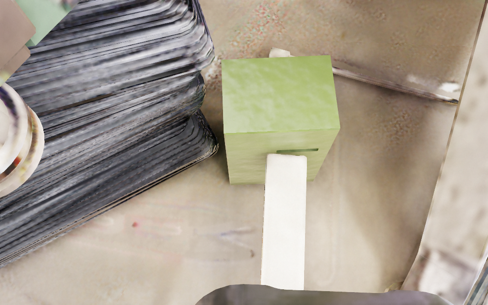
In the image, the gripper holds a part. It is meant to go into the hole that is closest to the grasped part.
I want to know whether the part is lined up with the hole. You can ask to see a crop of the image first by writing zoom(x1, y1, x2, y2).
zoom(210, 100, 390, 280)
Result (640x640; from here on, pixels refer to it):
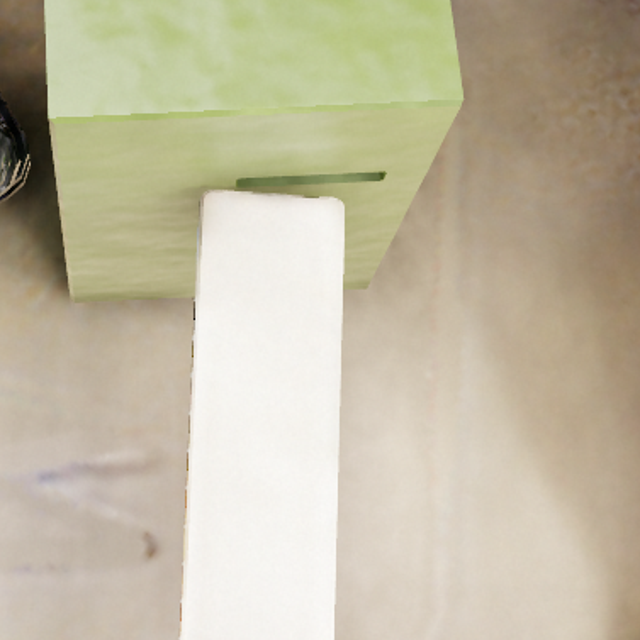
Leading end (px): (272, 194)
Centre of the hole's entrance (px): (310, 179)
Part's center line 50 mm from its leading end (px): (257, 611)
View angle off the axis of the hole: 70°
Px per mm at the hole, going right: 8.1
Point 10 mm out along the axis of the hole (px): (318, 256)
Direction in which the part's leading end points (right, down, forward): [0.05, -0.98, 0.20]
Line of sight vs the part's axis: 79°
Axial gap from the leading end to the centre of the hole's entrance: 0.002 m
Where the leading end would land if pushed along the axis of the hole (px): (270, 182)
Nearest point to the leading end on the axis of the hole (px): (311, 192)
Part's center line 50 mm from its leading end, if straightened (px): (308, 610)
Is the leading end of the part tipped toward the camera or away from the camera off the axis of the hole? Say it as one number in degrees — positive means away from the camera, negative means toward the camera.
-8
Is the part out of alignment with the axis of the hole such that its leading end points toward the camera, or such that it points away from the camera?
Toward
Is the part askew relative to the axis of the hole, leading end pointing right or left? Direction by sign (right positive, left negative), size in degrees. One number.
+7
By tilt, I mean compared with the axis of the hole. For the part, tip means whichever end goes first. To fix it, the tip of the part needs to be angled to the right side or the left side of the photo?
It needs to be angled to the left side.
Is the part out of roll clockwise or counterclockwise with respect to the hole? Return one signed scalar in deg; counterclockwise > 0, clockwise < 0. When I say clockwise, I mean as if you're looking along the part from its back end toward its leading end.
-3
